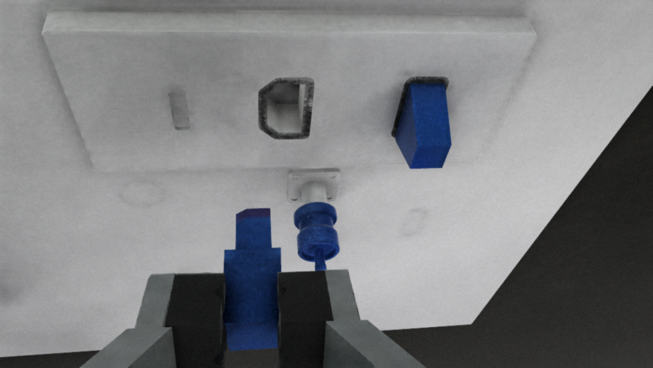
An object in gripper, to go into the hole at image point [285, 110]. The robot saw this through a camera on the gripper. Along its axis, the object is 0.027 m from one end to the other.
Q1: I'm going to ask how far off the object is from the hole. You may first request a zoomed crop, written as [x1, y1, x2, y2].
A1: [50, 0, 410, 360]
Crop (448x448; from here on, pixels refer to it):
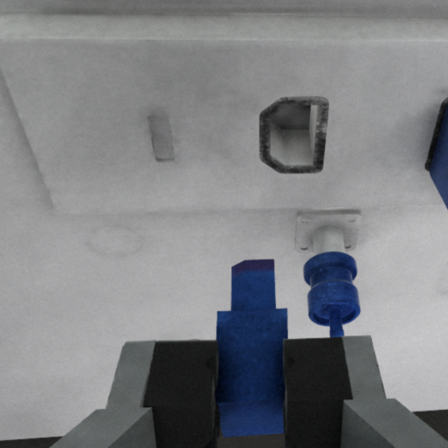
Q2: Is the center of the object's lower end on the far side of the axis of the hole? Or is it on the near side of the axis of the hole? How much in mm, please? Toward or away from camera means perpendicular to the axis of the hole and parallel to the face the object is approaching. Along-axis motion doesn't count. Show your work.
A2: Leading end at [254, 280], hole at [293, 137]
Gap along the axis ≈ 30.8 mm
Pushed straight in, it lands at [250, 163]
Its miss has a component of 24.2 px to the far side
Scale that way ≈ 3.14 px/mm
Offset = 24.2 / 3.14 = 7.7 mm
Answer: Far side, 7.7 mm
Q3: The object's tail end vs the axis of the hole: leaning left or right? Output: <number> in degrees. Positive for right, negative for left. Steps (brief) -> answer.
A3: Leading end at [254, 280]
20 mm back along its center line: [256, 379]
If it were straight, that would be at [257, 375]
The difference has a component of 1.7 px left
At about 5.58 px/mm, that's 1.7 / 5.58 = 0.3 mm
Its tail end leans asin(0.3 / 20) = 1° that way, so its leading end points right
Answer: -1
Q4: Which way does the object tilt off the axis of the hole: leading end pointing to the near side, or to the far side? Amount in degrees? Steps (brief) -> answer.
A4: If it were straight, the object would be seen about 58° from end-on
It's seen about 63° from end-on
Its tail end leans 63 - 58 = 5° to the far side, so its leading end points to the near side
Answer: Near side, 5 degrees
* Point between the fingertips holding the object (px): [251, 364]
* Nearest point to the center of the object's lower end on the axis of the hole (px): [303, 255]
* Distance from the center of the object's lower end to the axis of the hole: 12.4 mm
